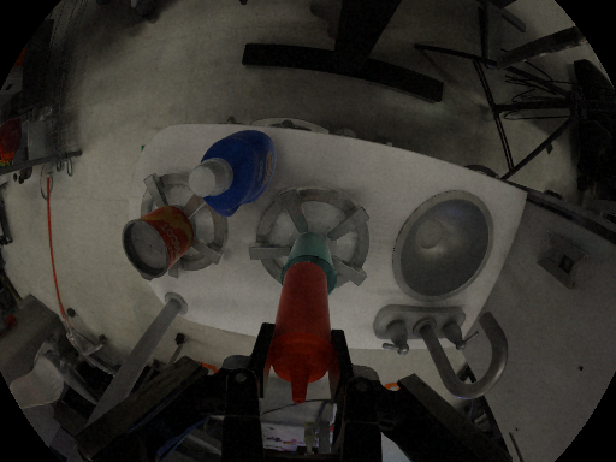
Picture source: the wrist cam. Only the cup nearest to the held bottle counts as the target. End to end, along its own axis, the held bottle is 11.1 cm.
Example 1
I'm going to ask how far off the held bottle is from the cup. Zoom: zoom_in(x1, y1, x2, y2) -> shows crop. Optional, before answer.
zoom_in(180, 190, 420, 430)
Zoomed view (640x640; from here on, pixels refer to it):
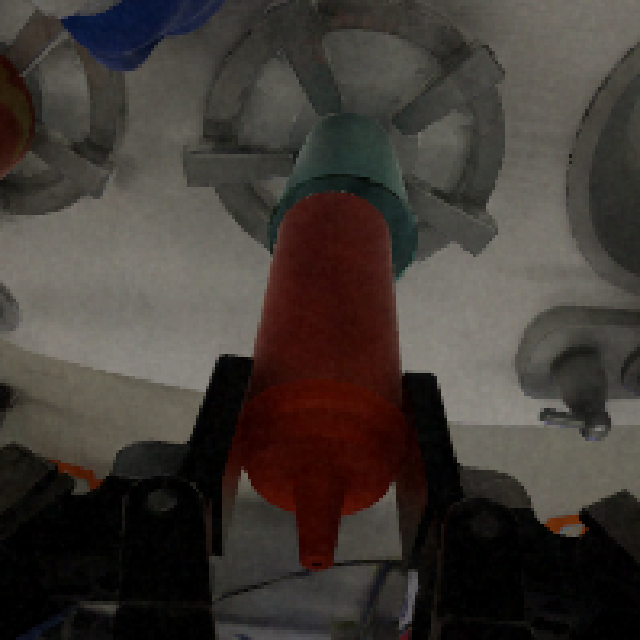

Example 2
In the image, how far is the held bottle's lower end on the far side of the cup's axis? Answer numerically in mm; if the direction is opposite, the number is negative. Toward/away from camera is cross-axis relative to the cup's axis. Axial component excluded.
-5

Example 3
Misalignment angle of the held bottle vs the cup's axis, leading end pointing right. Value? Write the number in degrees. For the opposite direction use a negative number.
-1

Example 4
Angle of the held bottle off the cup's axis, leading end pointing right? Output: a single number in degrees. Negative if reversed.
-1

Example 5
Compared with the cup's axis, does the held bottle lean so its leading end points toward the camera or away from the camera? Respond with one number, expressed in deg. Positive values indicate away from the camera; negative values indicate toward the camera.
3
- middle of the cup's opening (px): (342, 240)
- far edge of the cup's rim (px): (337, 297)
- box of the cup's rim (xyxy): [270, 176, 414, 296]
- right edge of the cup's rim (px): (414, 245)
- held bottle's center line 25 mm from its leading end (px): (331, 285)
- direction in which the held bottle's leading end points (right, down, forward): [0.02, -0.31, 0.95]
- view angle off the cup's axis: 33 degrees
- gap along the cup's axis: 9 mm
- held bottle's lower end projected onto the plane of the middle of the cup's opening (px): (334, 225)
